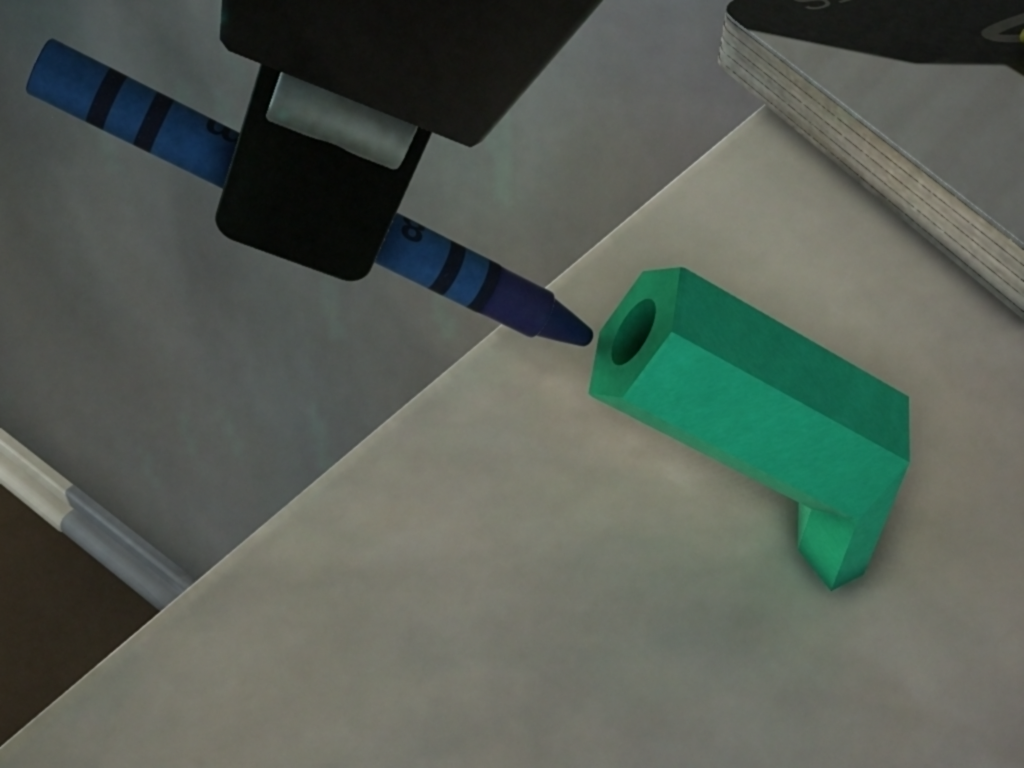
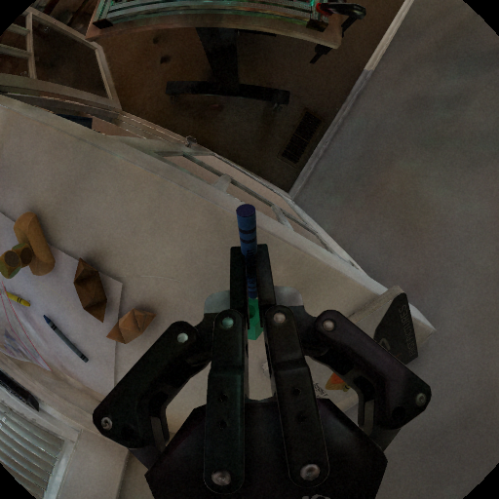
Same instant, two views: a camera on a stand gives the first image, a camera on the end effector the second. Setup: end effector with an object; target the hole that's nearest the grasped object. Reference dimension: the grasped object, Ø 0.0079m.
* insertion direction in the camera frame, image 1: [0.84, 0.42, 0.33]
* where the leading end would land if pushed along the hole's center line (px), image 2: (253, 300)
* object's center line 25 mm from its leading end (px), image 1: (449, 269)

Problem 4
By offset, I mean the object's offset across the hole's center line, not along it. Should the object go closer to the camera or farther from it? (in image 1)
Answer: Closer

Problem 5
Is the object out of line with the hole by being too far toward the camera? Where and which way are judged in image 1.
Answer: No

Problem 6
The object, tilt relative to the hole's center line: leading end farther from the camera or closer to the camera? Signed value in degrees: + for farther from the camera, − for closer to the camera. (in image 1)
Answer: -0.6
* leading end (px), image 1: (591, 339)

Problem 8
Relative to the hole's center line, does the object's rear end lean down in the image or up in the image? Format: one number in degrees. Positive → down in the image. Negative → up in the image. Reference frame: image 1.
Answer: 1.5
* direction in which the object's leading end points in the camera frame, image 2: [0.05, 0.60, 0.80]
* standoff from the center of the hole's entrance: 1.8 mm
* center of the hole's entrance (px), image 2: (248, 311)
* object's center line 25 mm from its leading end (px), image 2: (252, 282)
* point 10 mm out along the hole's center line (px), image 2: (247, 306)
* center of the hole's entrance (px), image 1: (633, 331)
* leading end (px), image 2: (253, 299)
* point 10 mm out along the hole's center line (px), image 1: (577, 301)
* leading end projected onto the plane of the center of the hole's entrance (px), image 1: (600, 344)
